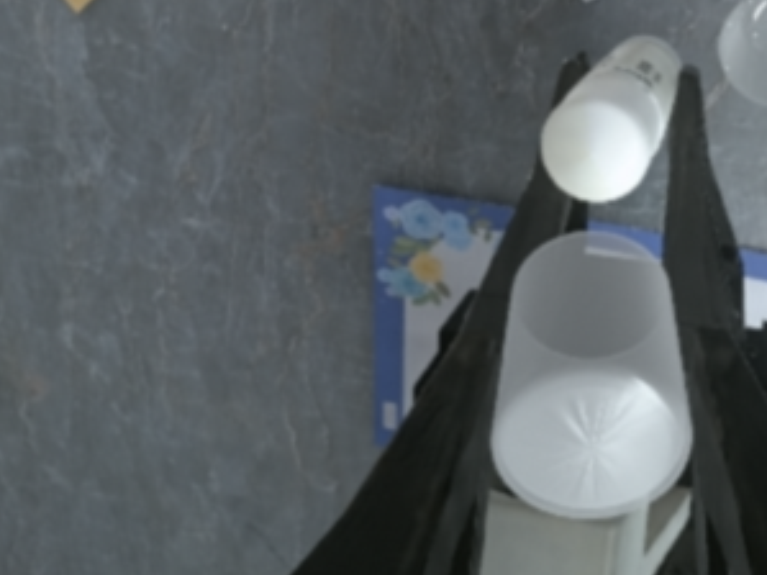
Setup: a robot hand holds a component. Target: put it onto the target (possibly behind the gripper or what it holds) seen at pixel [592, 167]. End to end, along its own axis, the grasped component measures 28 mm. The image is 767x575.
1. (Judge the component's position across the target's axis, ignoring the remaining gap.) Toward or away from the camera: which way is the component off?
Away from the camera
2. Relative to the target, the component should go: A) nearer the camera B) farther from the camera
A
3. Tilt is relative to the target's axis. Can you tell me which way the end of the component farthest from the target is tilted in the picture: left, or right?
Right
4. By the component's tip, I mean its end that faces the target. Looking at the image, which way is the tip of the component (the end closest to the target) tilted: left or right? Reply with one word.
left
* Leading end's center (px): [591, 298]
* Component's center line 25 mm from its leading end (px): [591, 430]
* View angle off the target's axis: 31°
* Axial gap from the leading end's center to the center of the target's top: 3.31 cm
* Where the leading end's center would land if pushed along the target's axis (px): [622, 192]
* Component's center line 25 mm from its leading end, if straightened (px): [553, 427]
